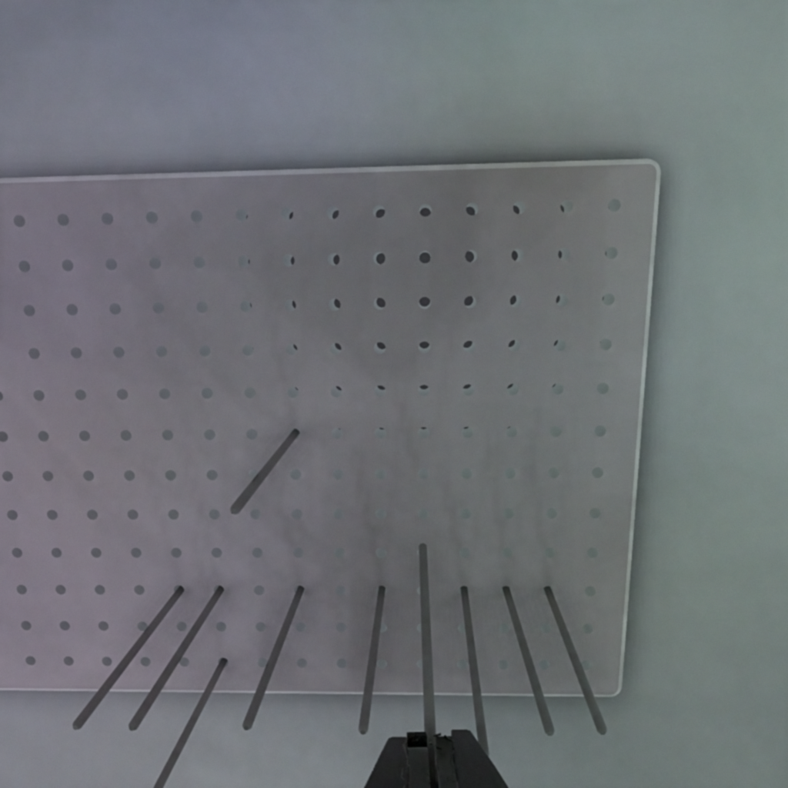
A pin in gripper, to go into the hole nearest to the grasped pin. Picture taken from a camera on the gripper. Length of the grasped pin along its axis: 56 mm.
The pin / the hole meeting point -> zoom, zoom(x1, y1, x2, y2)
zoom(320, 450, 500, 630)
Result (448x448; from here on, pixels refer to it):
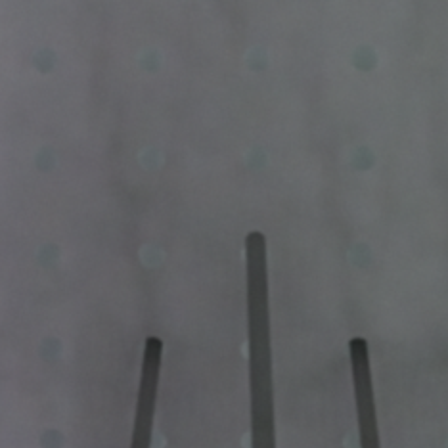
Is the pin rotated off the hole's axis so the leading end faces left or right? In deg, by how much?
left, 1.5°
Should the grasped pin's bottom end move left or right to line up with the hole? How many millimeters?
0 mm
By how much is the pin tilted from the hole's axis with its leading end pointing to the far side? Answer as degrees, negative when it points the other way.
-12.4
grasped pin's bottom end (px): (255, 235)
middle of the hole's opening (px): (256, 158)
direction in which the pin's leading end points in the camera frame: [0.02, -0.40, 0.92]
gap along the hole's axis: 16 mm
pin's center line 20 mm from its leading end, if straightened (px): (255, 355)
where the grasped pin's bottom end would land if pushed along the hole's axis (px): (255, 162)
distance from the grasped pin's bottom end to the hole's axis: 0 mm
